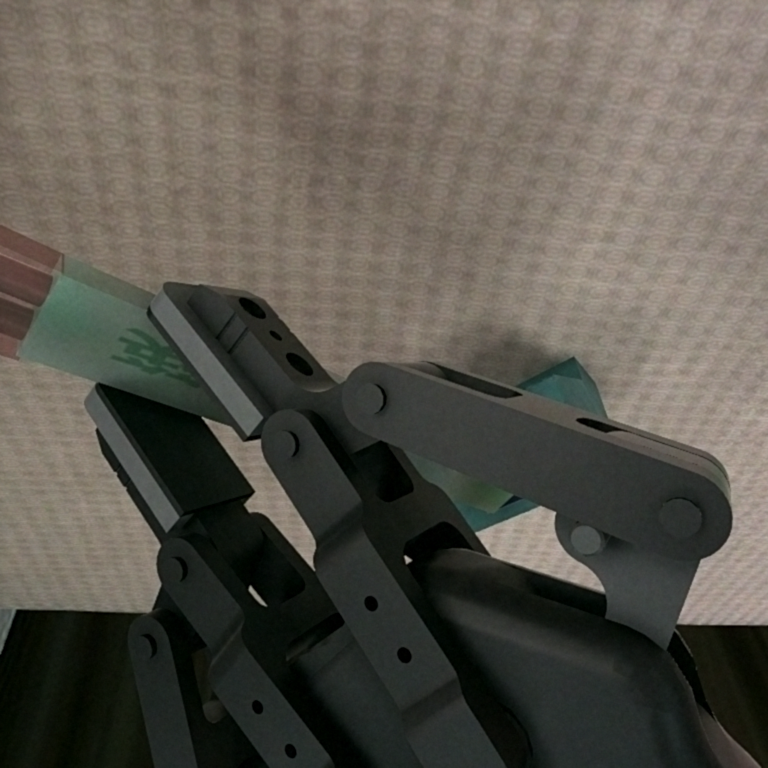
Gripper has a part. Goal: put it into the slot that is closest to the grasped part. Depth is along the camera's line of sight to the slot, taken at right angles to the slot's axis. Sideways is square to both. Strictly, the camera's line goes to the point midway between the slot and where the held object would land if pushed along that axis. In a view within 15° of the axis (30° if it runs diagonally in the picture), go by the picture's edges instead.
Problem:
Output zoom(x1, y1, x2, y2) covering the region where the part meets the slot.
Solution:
zoom(450, 410, 580, 540)
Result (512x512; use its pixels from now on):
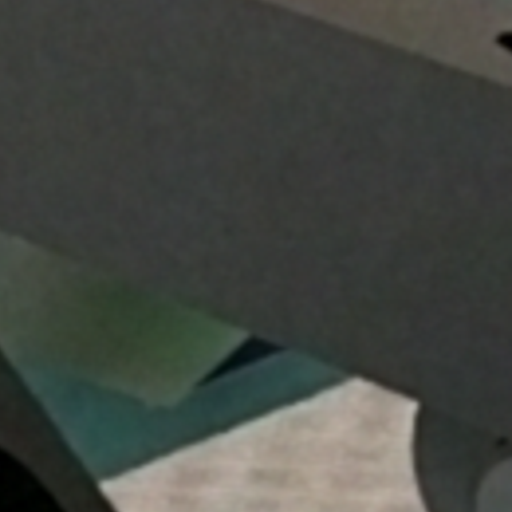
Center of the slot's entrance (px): (243, 314)
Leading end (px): (235, 297)
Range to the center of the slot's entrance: 23.4 cm
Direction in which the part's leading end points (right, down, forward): [0.71, 0.32, 0.63]
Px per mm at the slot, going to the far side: 10.7
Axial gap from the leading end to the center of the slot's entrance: 2.7 mm
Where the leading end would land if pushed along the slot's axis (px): (245, 294)
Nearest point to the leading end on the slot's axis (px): (233, 317)
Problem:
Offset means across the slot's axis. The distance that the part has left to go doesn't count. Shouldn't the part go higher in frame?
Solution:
No
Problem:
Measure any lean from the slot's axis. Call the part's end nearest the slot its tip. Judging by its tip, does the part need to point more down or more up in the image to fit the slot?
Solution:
up
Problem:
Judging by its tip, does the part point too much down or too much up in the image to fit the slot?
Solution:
down
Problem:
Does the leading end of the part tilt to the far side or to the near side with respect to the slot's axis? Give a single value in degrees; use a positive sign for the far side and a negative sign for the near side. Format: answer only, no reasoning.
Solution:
-11
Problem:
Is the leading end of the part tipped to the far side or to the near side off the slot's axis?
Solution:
Near side
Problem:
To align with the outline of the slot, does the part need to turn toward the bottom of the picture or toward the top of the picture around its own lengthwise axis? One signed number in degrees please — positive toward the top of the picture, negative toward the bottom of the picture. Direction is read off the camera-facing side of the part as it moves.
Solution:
-18
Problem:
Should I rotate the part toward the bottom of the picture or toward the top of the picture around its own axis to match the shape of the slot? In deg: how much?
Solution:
18° down
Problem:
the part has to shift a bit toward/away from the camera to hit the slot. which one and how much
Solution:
away, 0.8 mm
